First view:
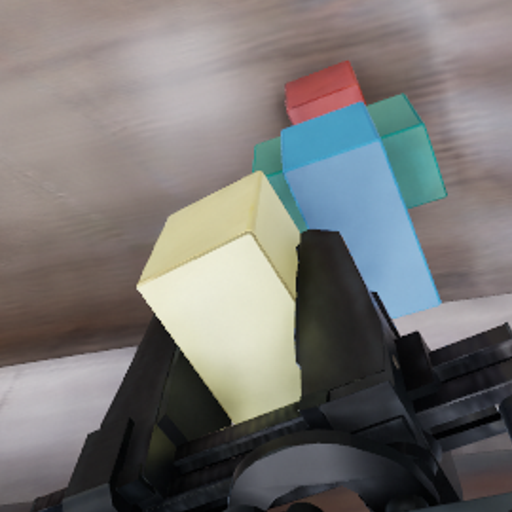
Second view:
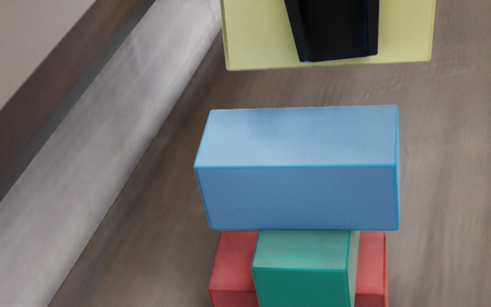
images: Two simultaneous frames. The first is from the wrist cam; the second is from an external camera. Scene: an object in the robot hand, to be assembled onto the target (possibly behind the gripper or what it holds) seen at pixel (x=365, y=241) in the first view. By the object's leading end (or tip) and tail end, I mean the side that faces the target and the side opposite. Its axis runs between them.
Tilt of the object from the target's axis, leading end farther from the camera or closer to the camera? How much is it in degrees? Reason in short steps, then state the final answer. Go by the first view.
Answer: If it were straight, the object would be seen about 41° from end-on
It's seen about 36° from end-on
Its tail end leans 41 - 36 = 5° closer to the camera, so its leading end points farther from the camera
=> 5 deg farther

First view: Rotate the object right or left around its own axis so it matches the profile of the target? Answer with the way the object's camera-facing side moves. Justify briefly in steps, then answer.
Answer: Across its leading end, its midline runs from [227, 305] to [320, 263]
Matched to the target, that would run from [224, 299] to [323, 269]
So it's rolled about 8° left
=> right

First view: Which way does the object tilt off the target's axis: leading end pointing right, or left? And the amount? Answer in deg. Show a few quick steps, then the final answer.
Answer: Leading end at [272, 285]
20 mm back along its center line: [269, 340]
If it were straight, that would be at [272, 346]
The difference has a component of 2.4 px left
At about 4.37 px/mm, that's 2.4 / 4.37 = 0.5 mm
Its tail end leans asin(0.5 / 20) = 1° that way, so its leading end points right
=> 1 deg right

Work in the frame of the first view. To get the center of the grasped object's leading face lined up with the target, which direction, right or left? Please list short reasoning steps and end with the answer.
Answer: Leading end at [272, 285], target at [365, 241]
Gap along the axis ≈ 16.2 mm
Pushed straight on, it lands at [273, 246]
Its miss has a component of 92.5 px left
Scale that way ≈ 3.47 px/mm
Offset = 92.5 / 3.47 = 26.7 mm
=> right

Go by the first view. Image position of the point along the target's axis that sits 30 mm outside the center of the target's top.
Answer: [385, 321]

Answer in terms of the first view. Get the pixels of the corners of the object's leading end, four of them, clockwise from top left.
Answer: [166, 215], [261, 167], [374, 352], [283, 388]

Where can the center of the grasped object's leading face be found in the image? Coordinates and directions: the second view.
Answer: [325, 42]

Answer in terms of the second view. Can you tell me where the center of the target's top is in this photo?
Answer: [296, 134]

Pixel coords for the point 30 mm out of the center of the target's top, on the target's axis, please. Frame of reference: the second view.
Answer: [284, 52]

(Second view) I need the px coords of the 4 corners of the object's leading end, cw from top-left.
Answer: [229, 23], [417, 14], [430, 63], [226, 72]

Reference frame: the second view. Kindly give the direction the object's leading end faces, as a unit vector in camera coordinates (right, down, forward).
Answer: [0.07, 0.76, 0.65]

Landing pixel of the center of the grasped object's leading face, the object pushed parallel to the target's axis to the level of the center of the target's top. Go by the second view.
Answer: [329, 84]
